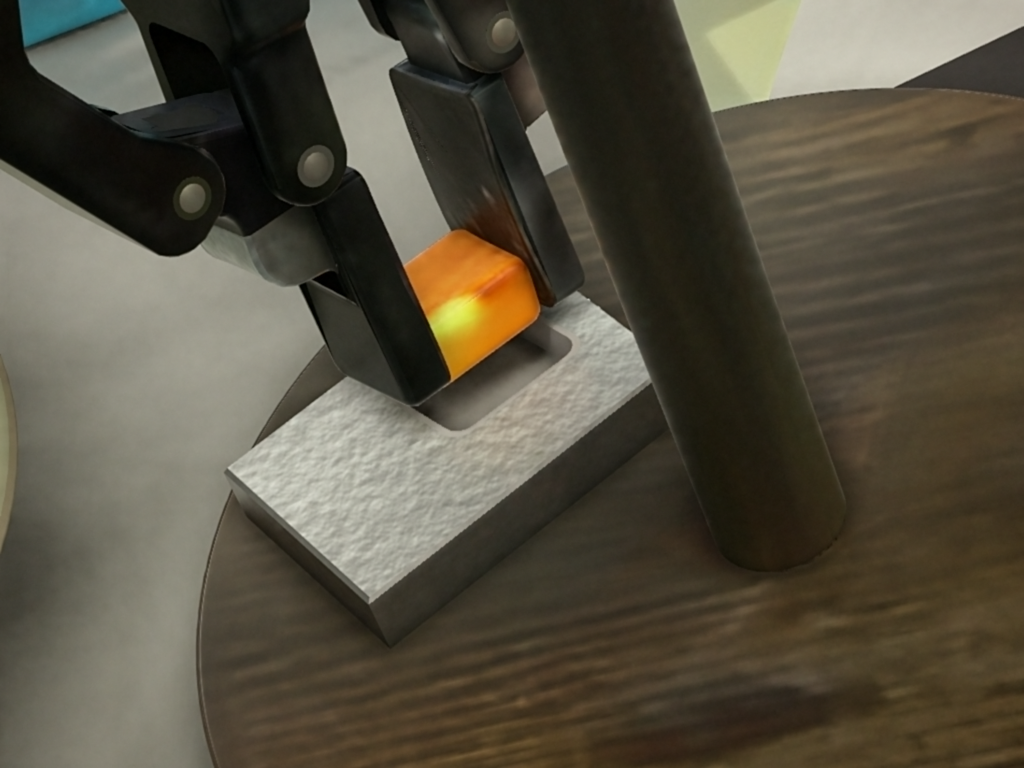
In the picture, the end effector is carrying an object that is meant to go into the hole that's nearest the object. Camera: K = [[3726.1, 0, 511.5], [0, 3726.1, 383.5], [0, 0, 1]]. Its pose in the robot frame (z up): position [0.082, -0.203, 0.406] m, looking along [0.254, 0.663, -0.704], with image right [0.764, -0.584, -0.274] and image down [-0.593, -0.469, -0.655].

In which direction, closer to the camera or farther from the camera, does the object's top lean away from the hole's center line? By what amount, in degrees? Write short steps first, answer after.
Leading end at [460, 340]
10 mm back along its center line: [438, 291]
If it were straight, that would be at [440, 294]
The difference has a component of 2.7 px farther from the camera
At about 4.76 px/mm, that's 2.7 / 4.76 = 0.6 mm
Its top leans asin(0.6 / 10) = 3° that way, so its leading end points closer to the camera
Answer: 3 degrees farther
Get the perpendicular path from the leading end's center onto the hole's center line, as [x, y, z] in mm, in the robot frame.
[-0.2, -4.0, 0.0]
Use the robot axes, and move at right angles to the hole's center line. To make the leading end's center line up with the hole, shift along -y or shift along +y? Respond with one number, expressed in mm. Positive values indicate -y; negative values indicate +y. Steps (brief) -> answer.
Move right ≈ 1.2 mm, along [0.94, -0.35, 0.00]
Move farther from the camera ≈ -3.8 mm, along [0.35, 0.94, 0.00]
y: 1.2 × -0.35 + -3.8 × 0.94 = -4.0 mm
Answer: +4.0
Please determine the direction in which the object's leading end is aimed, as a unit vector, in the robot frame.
[-0.01, -0.06, -1.00]
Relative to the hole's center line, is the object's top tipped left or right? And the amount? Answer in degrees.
1 degree left
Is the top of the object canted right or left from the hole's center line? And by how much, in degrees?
1 degree left
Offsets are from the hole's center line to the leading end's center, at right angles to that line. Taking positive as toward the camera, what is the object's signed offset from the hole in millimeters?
-3.8 mm
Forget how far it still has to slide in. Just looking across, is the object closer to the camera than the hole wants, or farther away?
farther away
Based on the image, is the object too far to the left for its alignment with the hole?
Yes
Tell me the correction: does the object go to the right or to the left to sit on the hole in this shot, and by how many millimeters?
To the right, 1.2 millimeters
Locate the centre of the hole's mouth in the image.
[480, 366]
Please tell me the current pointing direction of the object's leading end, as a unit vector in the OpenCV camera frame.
[0.30, 0.69, 0.66]
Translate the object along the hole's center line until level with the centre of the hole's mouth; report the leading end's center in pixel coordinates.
[465, 353]
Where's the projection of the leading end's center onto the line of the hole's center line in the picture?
[474, 353]
